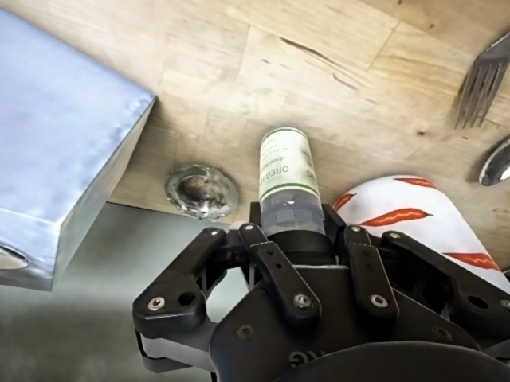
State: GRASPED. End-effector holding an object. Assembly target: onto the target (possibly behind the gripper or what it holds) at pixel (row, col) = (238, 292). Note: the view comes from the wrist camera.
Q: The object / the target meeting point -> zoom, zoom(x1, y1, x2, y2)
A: zoom(240, 190, 350, 300)
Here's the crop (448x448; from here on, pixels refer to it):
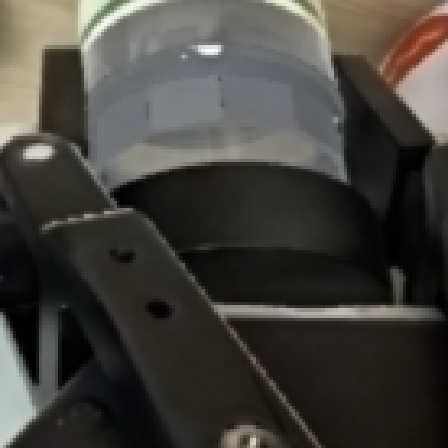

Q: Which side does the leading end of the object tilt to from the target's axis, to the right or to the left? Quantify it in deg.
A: 1 deg left

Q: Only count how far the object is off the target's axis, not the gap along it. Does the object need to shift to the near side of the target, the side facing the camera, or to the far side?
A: near

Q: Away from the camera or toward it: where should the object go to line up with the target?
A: Toward it
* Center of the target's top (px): (213, 195)
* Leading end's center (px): (220, 241)
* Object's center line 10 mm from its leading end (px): (228, 299)
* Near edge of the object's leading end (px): (212, 160)
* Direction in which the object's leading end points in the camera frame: [0.00, -0.75, 0.66]
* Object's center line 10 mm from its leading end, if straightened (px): (227, 299)
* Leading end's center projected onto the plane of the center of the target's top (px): (216, 205)
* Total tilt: 1 deg
